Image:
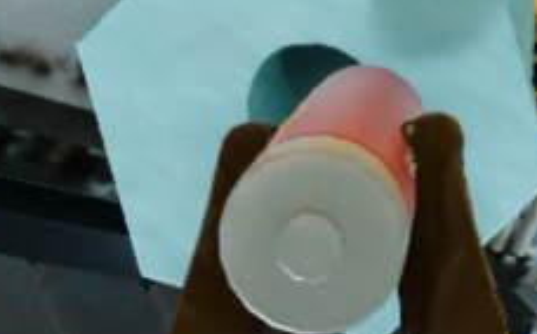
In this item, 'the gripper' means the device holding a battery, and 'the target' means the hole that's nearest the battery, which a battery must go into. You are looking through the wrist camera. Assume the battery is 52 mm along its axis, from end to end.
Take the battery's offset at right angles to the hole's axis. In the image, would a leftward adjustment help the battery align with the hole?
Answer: Yes
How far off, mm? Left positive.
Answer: -6.8 mm
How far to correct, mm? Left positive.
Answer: 6.8 mm
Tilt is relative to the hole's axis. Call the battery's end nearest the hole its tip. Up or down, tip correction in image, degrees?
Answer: Up 5°
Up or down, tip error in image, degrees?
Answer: Down 5°
